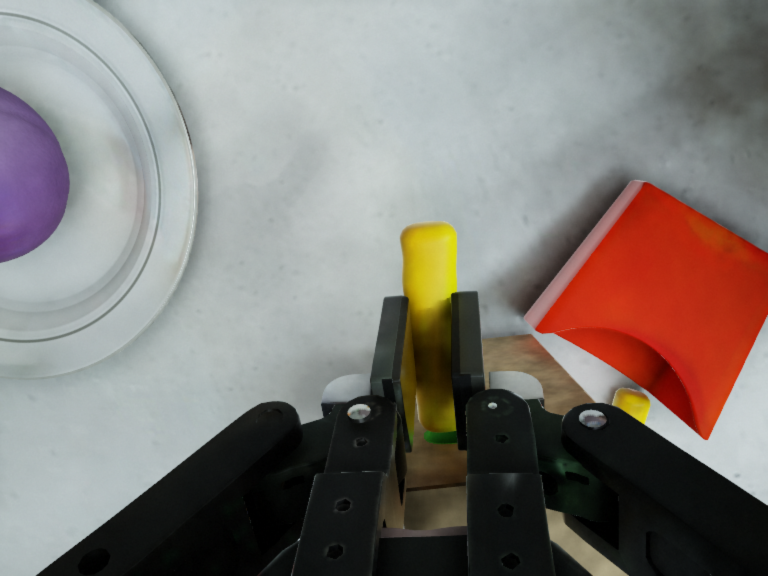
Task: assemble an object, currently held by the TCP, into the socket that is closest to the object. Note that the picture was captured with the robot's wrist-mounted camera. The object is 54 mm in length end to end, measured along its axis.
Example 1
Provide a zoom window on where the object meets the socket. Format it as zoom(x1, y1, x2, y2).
zoom(330, 210, 610, 490)
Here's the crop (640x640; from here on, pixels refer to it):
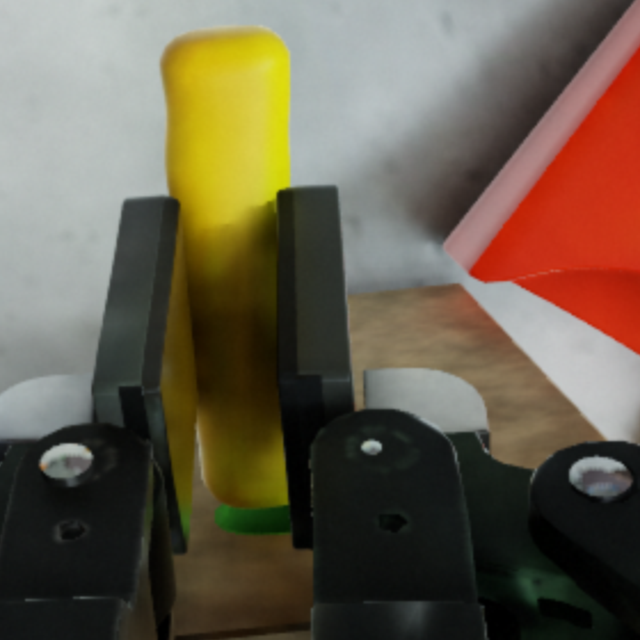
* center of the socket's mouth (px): [284, 511]
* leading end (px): [263, 495]
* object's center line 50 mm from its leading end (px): [225, 68]
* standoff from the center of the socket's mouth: 2.3 mm
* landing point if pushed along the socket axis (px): [265, 514]
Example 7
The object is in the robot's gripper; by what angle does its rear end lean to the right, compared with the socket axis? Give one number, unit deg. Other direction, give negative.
0
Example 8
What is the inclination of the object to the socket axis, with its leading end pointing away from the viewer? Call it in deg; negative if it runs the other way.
3
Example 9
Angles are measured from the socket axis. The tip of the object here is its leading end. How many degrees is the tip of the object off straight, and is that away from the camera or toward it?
3°, away from the camera
